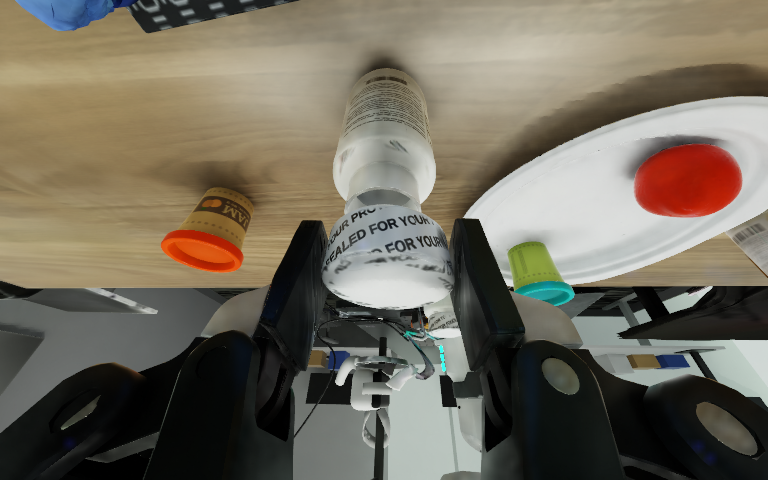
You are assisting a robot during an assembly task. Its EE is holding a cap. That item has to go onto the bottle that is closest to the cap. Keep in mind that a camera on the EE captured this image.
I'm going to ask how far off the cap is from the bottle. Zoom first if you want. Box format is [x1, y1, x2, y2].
[240, 100, 500, 360]
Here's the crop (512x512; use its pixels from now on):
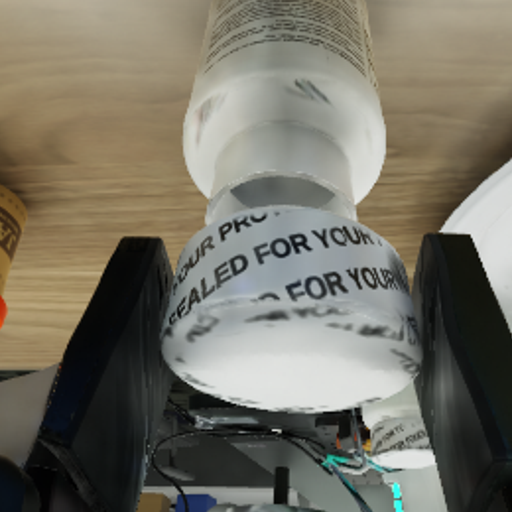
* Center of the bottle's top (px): [281, 227]
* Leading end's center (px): [291, 279]
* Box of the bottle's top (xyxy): [205, 170, 357, 271]
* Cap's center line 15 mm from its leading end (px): [288, 360]
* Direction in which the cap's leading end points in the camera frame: [0.04, -0.81, 0.59]
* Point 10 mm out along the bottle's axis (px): [280, 267]
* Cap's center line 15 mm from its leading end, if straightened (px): [290, 361]

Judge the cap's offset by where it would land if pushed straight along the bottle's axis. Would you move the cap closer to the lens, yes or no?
No

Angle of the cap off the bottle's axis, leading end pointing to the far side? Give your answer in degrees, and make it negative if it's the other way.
1.4

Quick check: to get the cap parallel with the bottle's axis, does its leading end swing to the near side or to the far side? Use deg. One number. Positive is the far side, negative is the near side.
-1.4

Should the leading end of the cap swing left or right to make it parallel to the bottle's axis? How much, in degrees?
Left, 1.0°
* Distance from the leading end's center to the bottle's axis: 7.3 mm
